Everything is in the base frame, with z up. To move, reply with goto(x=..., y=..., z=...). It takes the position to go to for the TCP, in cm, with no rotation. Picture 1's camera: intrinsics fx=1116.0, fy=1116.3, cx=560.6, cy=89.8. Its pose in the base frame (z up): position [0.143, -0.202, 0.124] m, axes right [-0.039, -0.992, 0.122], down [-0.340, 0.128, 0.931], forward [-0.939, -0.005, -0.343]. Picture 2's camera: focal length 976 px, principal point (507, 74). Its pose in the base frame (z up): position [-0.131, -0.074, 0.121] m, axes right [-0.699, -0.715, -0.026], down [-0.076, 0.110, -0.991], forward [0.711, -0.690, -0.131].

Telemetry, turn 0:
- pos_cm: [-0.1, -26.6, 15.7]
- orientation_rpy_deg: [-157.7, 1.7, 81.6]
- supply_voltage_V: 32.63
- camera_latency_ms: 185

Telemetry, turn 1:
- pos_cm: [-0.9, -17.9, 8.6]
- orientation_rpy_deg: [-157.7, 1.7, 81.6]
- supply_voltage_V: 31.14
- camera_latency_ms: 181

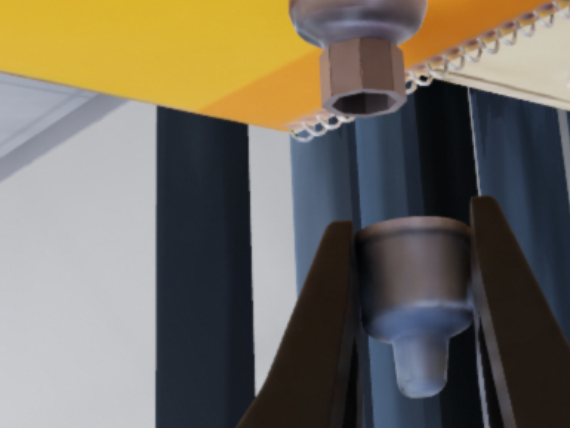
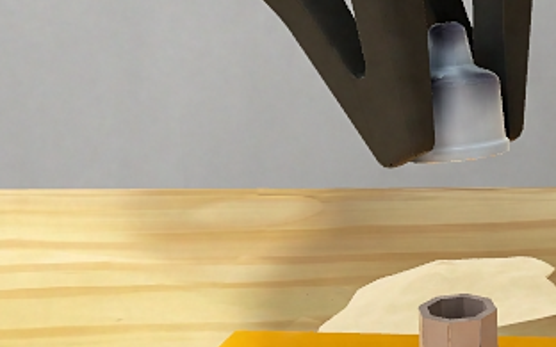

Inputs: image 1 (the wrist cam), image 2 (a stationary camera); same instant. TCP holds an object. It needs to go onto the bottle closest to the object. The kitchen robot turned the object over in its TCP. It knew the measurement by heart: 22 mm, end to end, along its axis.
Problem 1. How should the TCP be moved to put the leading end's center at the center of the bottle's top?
goto(x=-1.5, y=-17.3, z=6.3)
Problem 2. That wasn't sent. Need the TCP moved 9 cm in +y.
goto(x=-0.9, y=-8.9, z=8.6)
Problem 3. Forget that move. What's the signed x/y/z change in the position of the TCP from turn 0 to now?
[-0.8, 8.7, -7.1]
